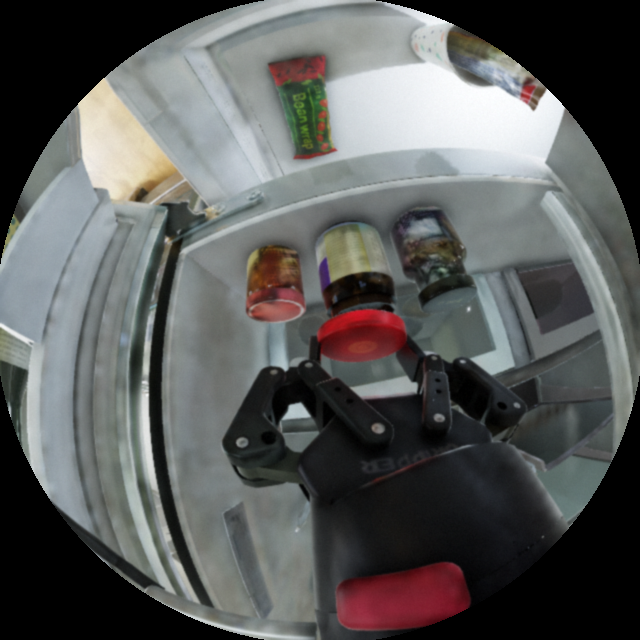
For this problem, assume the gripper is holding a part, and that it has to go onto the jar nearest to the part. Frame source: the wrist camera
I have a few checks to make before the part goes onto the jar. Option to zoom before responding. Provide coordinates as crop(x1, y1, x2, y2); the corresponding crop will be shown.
crop(270, 180, 470, 380)
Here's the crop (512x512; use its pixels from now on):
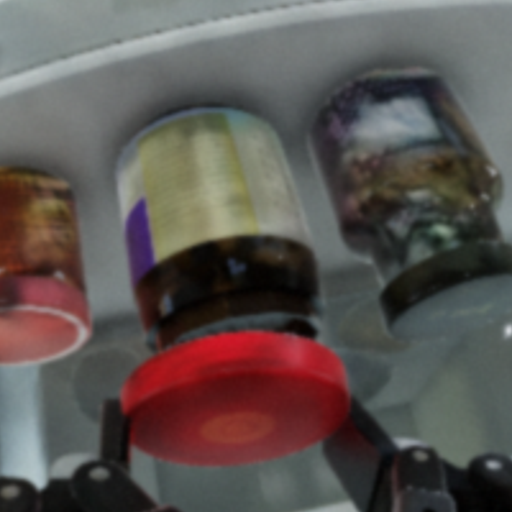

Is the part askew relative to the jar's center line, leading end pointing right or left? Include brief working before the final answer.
Leading end at (234, 393)
10 mm back along its center line: (237, 425)
If it were straight, that would be at (240, 426)
The difference has a component of 2.2 px left
At about 3.6 px/mm, that's 2.2 / 3.6 = 0.6 mm
Its rear end leans asin(0.6 / 10) = 3° that way, so its leading end points right
Answer: Right

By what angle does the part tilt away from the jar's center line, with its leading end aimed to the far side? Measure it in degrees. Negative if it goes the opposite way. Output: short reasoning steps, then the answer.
If it were straight, the part would be seen about 74° from end-on
It's seen about 63° from end-on
Its rear end leans 74 - 63 = 11° to the near side, so its leading end points to the far side
Answer: 11

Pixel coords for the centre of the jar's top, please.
(240, 349)

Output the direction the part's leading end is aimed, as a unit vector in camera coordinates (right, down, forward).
[-0.01, -0.86, 0.51]

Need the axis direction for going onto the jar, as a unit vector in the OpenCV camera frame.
[-0.12, -0.93, 0.36]

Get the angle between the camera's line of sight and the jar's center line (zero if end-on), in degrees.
70

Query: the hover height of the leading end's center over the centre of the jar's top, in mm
23.4

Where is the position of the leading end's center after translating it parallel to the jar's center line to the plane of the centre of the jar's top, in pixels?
(219, 318)
